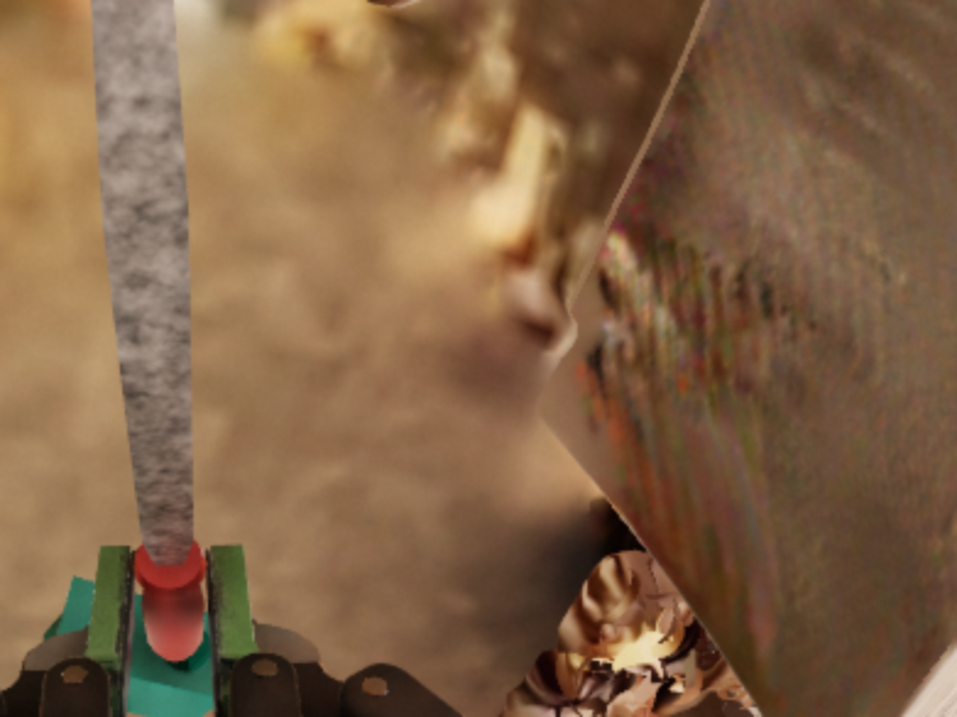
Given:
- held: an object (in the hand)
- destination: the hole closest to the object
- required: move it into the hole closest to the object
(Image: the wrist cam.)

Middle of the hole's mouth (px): (184, 645)
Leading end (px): (175, 642)
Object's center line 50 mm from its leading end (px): (170, 579)
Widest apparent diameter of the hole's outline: 56 px
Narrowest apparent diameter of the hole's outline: 50 px
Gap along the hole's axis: 4.2 mm
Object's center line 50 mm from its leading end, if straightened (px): (228, 573)
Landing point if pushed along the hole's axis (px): (172, 646)
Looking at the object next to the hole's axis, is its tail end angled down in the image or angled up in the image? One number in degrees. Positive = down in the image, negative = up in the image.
2
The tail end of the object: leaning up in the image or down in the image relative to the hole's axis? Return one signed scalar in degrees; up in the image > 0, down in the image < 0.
-2
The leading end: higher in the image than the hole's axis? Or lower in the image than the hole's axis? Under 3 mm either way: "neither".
neither
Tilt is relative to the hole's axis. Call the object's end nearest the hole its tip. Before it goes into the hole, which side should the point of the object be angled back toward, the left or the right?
It should be angled back toward the left.
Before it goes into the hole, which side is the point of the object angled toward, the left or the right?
It's angled toward the right.
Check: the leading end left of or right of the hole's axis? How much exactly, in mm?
Left, 3.9 mm
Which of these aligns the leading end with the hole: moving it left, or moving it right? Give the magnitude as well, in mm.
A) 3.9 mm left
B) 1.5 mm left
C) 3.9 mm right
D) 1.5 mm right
C
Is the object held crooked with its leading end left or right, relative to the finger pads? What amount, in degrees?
0°
